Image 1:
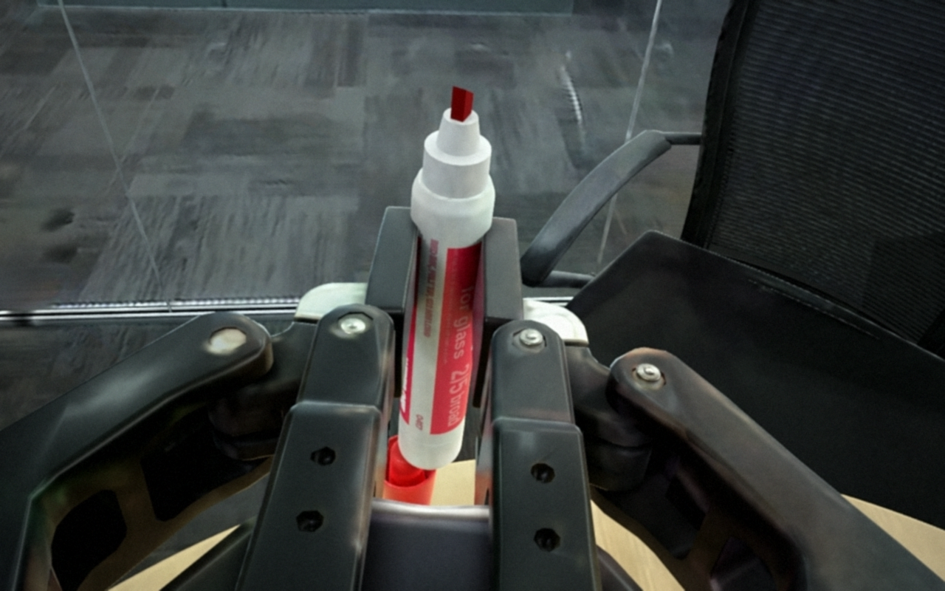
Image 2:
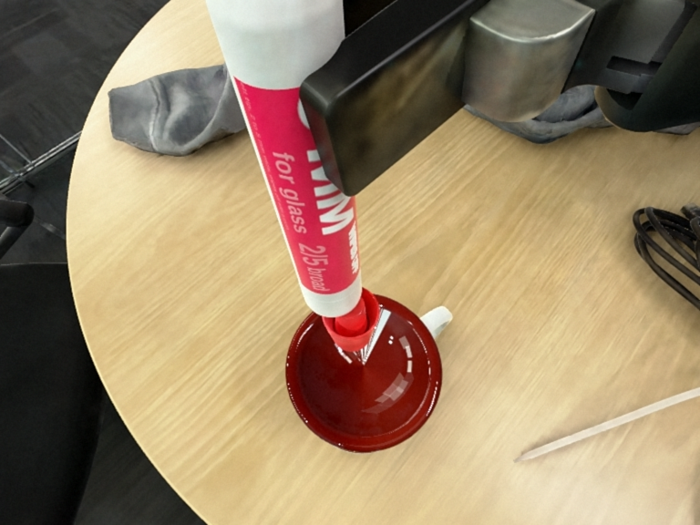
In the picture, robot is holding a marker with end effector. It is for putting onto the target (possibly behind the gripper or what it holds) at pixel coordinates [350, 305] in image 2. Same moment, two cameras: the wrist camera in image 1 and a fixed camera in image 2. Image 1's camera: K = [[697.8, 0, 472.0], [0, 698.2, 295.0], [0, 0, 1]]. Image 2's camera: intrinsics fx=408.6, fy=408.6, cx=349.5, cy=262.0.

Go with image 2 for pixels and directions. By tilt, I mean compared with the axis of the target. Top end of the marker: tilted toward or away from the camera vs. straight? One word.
away
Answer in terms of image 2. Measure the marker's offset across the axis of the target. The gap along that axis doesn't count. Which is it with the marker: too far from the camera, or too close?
Too far from the camera, 5 mm.
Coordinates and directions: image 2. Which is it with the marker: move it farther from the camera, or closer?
Move it closer to the camera, 5 mm.
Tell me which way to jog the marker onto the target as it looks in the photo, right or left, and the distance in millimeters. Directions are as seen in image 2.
Right, 5 millimeters
